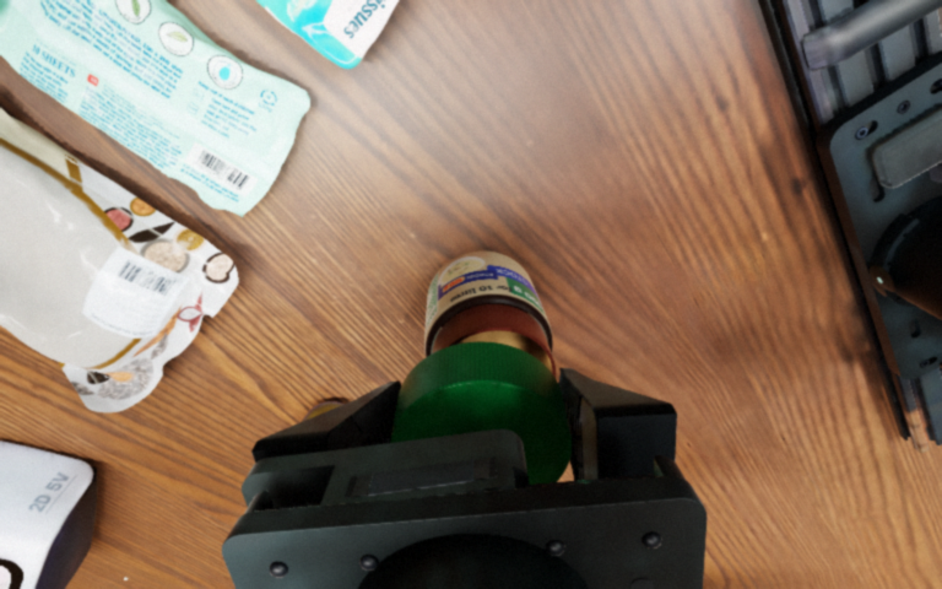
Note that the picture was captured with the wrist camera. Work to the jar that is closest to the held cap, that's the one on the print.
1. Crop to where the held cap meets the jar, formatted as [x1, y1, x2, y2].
[340, 200, 640, 500]
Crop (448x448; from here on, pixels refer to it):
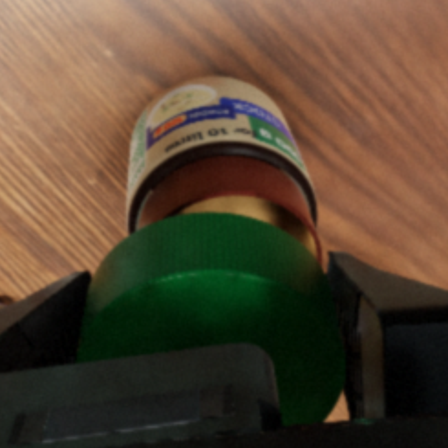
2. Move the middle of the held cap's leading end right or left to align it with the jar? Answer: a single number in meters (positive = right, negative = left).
0.0083
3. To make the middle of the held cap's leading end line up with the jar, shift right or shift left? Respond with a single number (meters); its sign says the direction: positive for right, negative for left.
0.0083
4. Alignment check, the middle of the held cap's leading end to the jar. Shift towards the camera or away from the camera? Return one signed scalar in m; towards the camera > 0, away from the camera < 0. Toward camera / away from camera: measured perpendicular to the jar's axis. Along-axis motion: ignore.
-0.0098
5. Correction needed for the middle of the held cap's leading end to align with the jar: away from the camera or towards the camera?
away
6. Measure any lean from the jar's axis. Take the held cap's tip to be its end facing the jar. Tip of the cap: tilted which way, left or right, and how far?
4° to the right
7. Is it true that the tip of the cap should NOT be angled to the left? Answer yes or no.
no
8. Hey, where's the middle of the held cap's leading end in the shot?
(209, 314)
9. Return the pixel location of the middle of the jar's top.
(230, 268)
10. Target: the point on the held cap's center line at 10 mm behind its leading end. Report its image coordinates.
(209, 340)
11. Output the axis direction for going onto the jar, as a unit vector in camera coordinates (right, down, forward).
[-0.07, -0.48, 0.87]
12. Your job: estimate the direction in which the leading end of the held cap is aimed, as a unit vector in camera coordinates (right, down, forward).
[0.00, -0.48, 0.88]
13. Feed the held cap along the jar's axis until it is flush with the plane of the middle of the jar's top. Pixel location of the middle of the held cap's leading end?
(201, 248)
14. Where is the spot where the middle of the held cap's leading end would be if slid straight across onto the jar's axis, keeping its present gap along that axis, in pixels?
(242, 335)
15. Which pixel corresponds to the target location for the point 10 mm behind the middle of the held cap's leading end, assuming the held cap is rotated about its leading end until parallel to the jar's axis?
(212, 340)
